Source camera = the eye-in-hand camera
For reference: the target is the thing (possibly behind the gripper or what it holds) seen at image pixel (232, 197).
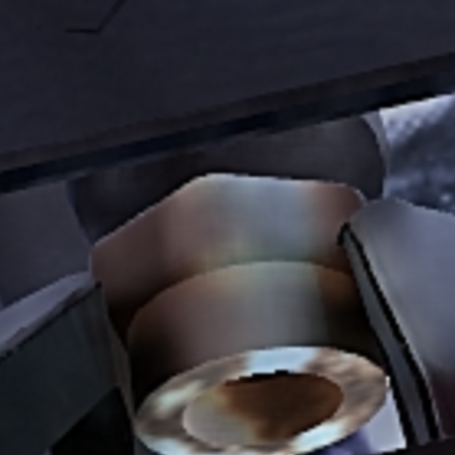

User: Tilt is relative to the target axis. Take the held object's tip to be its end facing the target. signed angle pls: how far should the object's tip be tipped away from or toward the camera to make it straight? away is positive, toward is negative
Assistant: +15°
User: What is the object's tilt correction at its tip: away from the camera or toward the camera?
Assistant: The tip needs 15° away from the camera.
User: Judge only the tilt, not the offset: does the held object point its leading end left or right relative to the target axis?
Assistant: Left
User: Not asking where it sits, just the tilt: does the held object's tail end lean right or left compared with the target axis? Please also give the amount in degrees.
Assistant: Right, 2 degrees
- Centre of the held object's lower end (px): (237, 251)
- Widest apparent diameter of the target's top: 311 px
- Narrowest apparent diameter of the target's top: 233 px
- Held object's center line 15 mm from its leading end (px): (261, 399)
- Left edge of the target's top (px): (74, 215)
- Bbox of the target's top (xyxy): [76, 71, 386, 307]
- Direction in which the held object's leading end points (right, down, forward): [-0.16, -0.79, 0.59]
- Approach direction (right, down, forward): [-0.10, -0.62, 0.78]
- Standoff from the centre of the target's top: 7.1 mm
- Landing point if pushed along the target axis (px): (231, 200)
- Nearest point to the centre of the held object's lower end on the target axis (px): (238, 247)
